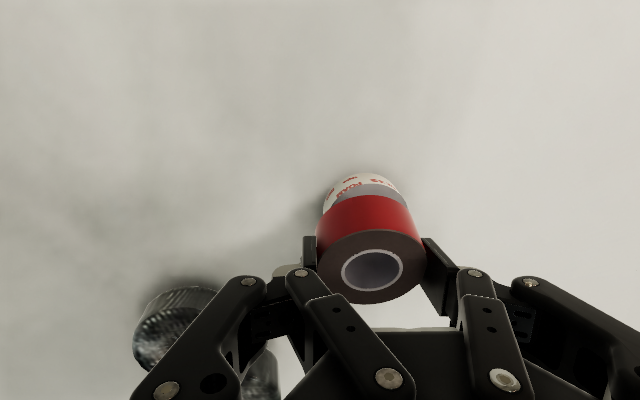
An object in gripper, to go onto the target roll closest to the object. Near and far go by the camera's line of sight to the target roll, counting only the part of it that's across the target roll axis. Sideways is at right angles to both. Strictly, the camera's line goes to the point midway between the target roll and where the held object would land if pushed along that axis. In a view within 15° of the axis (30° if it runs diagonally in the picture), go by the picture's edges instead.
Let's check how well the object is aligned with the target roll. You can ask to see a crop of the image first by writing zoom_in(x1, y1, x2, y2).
zoom_in(250, 150, 440, 340)
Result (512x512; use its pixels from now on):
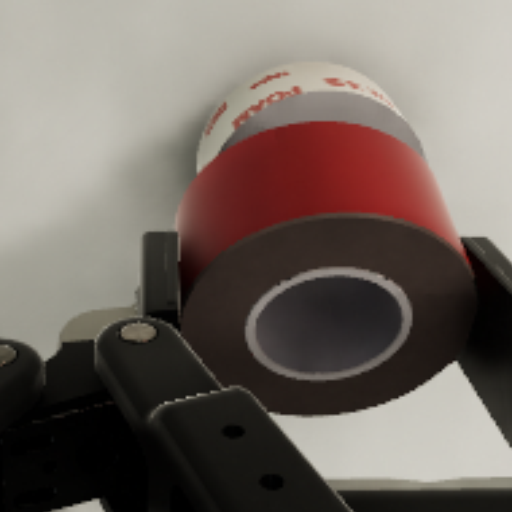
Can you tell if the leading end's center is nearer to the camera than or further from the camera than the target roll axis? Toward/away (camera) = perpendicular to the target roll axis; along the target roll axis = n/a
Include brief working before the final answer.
Leading end at [309, 227], target roll at [317, 195]
Gap along the axis ≈ 6.1 mm
Pushed straight on, it lands at [303, 212]
Its miss has a component of 10.2 px further from the camera
Scale that way ≈ 4.21 px/mm
Offset = 10.2 / 4.21 = 2.4 mm
So: Further
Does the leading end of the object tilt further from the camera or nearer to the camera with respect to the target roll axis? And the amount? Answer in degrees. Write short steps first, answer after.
If it were straight, the object would be seen about 33° from end-on
It's seen about 44° from end-on
Its rear end leans 44 - 33 = 11° further from the camera, so its leading end points nearer to the camera
So: 11 degrees nearer
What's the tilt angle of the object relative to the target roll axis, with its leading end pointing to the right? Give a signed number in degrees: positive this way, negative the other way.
8
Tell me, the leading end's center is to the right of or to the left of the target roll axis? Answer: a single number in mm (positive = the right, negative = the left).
-4.0
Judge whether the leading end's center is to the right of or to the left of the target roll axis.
Left
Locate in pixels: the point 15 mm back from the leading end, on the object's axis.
[320, 283]
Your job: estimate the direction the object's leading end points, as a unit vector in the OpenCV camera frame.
[-0.04, -0.60, 0.80]
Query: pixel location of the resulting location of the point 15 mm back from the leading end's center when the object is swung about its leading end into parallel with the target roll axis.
[326, 270]
